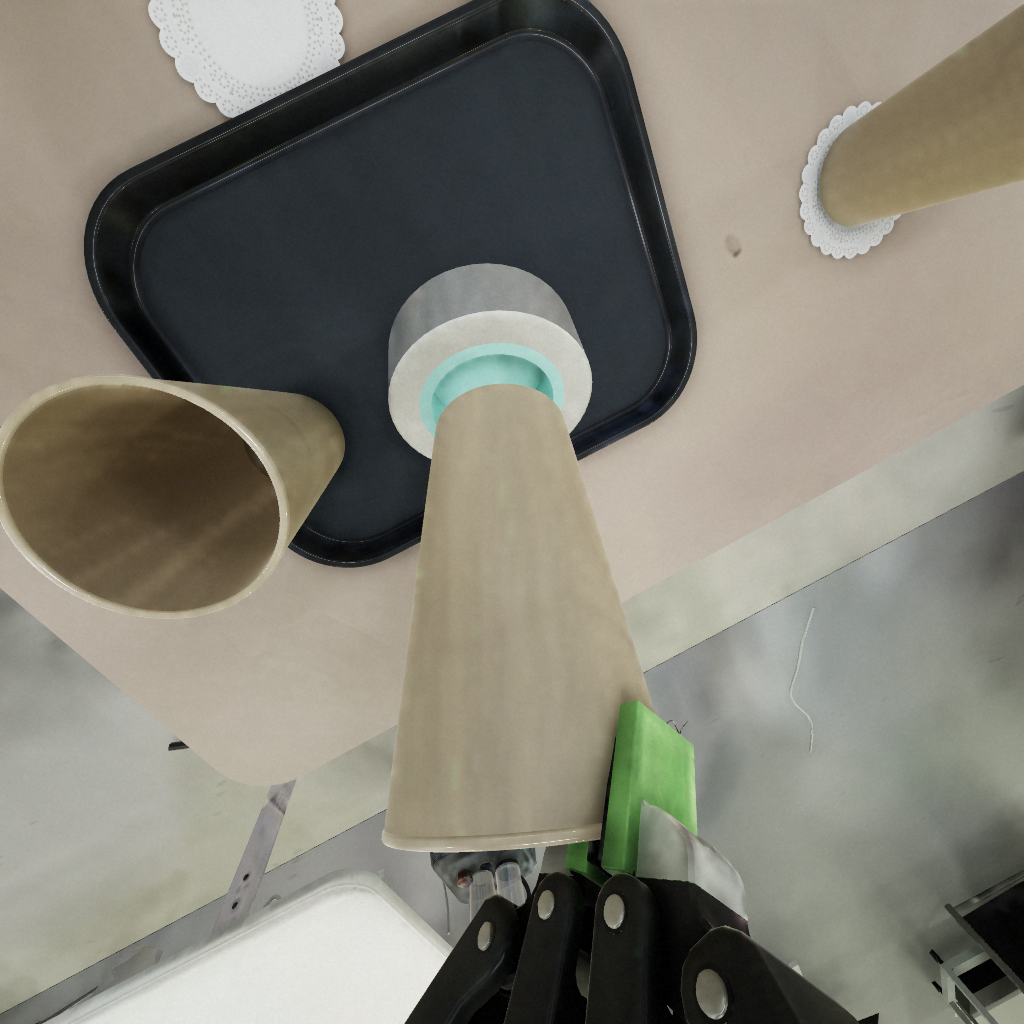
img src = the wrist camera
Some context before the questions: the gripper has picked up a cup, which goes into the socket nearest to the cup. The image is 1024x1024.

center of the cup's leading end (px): (500, 431)
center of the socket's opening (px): (493, 407)
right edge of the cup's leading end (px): (563, 423)
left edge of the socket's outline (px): (433, 418)
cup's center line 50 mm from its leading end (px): (507, 513)
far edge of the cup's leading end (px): (508, 470)
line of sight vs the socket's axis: 44°
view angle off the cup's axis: 46°
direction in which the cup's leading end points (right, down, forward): [-0.07, -0.84, 0.54]
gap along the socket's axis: 32.7 mm
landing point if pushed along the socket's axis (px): (492, 388)

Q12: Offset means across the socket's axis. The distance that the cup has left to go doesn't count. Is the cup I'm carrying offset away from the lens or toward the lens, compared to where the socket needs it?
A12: It's offset toward the lens.

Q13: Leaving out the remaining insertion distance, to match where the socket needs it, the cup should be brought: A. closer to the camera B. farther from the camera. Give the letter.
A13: B

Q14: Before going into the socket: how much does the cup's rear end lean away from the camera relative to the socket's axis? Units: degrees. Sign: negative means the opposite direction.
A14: -1

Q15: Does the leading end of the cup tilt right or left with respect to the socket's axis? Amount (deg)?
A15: right, 5°

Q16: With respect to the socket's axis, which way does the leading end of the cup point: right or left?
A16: right
